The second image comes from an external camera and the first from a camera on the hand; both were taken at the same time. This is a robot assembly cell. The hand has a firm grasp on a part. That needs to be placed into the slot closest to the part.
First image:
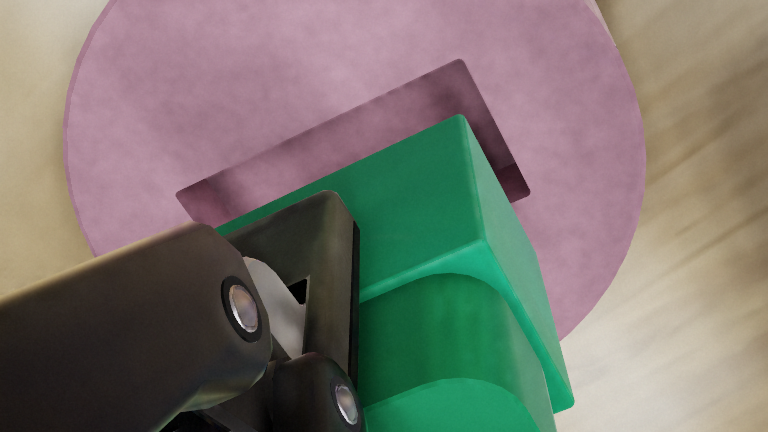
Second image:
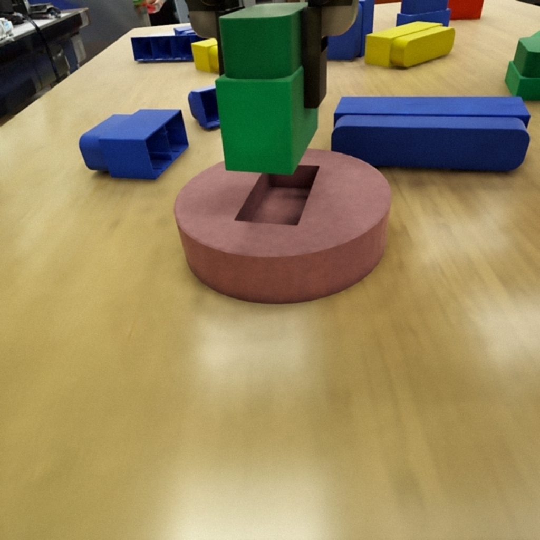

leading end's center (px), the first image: [336, 260]
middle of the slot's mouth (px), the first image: [350, 193]
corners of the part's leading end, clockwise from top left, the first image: [135, 264], [462, 111], [538, 256], [232, 385]
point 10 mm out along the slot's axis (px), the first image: [346, 220]
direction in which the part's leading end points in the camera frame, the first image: [0.00, -0.51, 0.86]
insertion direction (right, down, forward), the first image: [0.05, -0.52, 0.86]
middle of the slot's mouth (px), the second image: [280, 190]
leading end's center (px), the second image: [276, 147]
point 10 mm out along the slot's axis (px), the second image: [279, 173]
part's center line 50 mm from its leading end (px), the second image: [271, 31]
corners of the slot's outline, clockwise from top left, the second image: [267, 163], [320, 165], [297, 225], [233, 220]
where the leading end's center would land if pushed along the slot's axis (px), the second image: [279, 190]
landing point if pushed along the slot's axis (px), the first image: [348, 192]

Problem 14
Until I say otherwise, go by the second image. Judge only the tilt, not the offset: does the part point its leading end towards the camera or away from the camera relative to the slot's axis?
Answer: towards

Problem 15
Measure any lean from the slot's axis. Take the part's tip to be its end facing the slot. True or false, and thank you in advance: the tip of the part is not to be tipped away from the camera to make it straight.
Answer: False
